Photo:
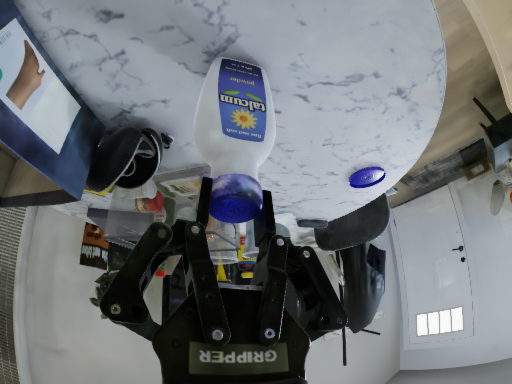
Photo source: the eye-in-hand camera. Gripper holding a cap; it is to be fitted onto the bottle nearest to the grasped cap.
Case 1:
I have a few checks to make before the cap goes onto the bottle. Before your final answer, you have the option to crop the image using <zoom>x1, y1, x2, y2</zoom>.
<zoom>180, 130, 280, 230</zoom>
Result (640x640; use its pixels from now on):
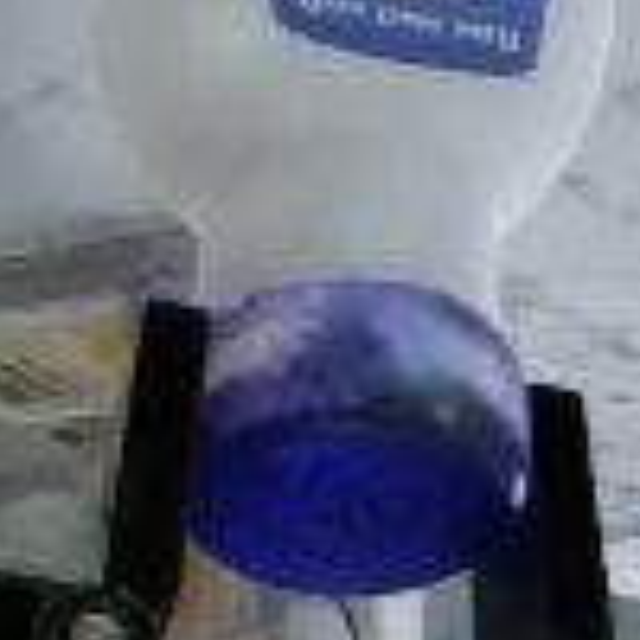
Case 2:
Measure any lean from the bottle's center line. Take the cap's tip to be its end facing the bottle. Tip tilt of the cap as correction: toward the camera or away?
As correction, the tip should be tilted 13.5° toward the camera.
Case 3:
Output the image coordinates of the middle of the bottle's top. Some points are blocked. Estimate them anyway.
(346, 356)
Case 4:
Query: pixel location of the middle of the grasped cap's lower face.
(349, 396)
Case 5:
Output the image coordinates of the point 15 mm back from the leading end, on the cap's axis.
(347, 505)
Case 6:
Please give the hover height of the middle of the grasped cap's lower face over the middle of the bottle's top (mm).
7 mm
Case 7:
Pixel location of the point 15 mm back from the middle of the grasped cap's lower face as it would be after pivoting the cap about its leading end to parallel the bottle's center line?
(349, 520)
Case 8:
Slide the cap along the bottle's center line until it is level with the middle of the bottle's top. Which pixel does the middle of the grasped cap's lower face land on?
(349, 343)
